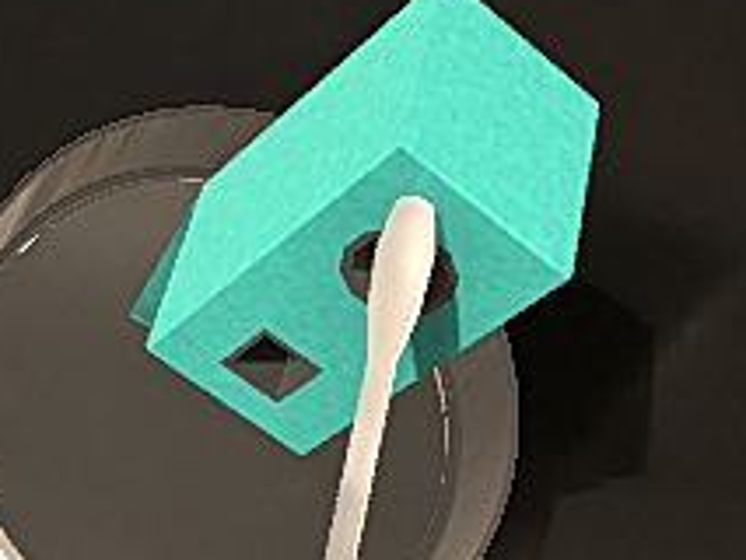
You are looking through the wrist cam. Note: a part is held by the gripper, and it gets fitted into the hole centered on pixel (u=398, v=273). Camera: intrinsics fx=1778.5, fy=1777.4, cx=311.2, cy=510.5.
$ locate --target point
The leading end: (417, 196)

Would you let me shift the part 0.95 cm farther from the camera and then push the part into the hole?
No. Swing the part's tail end 16° closer to the camera, pivoting on its leading end. Then make that move, and push it straight in.

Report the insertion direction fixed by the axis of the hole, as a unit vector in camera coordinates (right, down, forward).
[0.20, -0.77, 0.61]

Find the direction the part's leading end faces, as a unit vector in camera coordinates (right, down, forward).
[0.20, -0.91, 0.37]

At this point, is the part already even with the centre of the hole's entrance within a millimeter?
Yes

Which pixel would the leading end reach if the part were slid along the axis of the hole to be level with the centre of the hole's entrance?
(417, 195)
